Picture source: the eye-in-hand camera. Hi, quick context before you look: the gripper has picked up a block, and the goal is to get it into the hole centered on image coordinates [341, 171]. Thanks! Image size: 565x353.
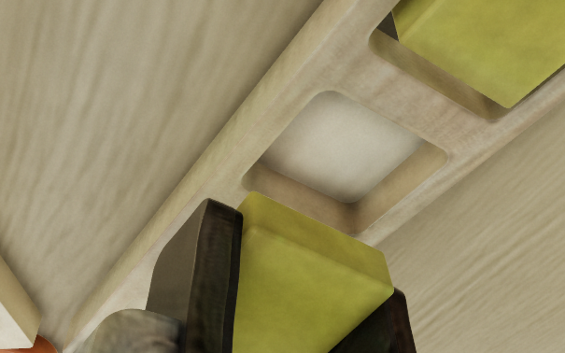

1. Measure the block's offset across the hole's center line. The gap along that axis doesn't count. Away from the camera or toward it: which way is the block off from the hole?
toward

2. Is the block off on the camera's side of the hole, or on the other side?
the camera's side

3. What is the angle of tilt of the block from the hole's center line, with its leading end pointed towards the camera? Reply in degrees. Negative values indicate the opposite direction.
-8.4

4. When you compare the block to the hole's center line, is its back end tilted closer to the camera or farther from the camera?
closer

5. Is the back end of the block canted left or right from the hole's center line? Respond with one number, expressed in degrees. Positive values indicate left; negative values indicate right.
-4.0

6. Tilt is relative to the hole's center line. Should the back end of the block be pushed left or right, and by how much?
Left, 4.0°

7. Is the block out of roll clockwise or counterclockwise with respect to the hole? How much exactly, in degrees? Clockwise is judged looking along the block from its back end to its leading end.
0.3° clockwise

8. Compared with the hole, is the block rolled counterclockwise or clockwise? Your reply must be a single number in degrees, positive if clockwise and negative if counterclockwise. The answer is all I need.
0.3
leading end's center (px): (275, 270)
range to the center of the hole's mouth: 15.1 cm
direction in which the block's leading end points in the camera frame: [-0.03, -0.59, 0.81]
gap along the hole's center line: 34.4 mm
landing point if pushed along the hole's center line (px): (276, 151)
